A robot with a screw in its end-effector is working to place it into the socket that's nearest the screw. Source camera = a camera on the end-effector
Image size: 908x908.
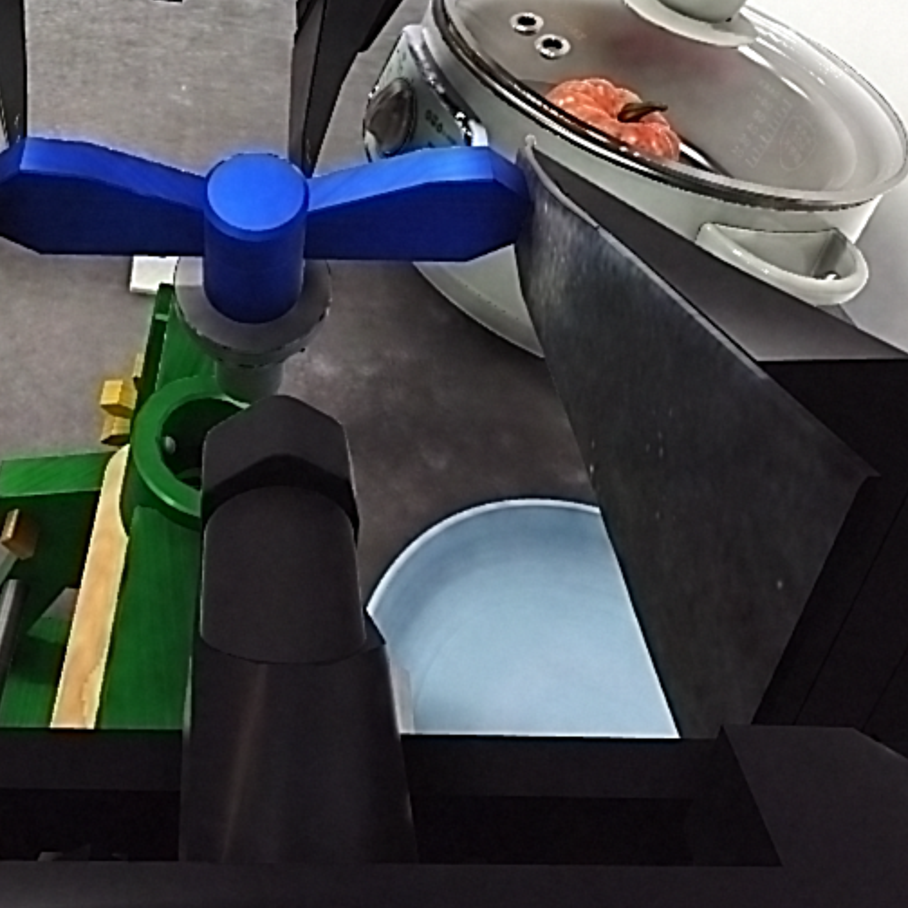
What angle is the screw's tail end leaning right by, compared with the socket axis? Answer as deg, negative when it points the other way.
-7
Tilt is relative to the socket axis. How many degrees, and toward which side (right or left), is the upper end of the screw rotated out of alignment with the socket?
7° to the left
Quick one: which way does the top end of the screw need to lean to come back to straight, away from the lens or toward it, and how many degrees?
Away from the lens, 16°
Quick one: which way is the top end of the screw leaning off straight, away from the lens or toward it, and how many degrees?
Toward the lens, 16°
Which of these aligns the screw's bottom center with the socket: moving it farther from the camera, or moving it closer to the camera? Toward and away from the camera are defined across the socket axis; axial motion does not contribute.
Closer
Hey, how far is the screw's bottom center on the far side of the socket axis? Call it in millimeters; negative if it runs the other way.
+3.3
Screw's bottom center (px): [249, 374]
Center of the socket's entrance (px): [214, 440]
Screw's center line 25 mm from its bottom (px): [251, 298]
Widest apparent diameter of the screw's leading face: 69 px
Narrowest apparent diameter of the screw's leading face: 64 px
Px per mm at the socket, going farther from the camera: 4.7
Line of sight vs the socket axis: 38 degrees
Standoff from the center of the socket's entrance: 15.2 mm
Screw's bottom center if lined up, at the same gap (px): [230, 384]
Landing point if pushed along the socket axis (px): [233, 430]
